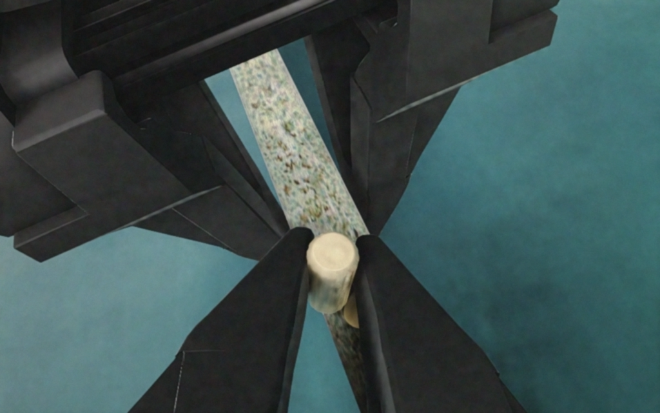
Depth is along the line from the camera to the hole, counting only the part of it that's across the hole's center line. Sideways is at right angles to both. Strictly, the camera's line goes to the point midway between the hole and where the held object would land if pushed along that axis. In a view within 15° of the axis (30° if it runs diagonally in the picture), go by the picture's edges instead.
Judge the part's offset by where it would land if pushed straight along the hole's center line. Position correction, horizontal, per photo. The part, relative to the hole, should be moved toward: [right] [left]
Right

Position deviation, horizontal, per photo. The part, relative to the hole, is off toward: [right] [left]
Left

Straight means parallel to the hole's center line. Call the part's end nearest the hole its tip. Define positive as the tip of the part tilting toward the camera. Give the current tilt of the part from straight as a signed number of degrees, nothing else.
-11

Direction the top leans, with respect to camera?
Toward the camera.

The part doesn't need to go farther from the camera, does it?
No, it doesn't.

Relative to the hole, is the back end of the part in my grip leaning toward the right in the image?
Yes

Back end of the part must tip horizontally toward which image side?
Left

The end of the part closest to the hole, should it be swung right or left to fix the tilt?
It should be swung right.
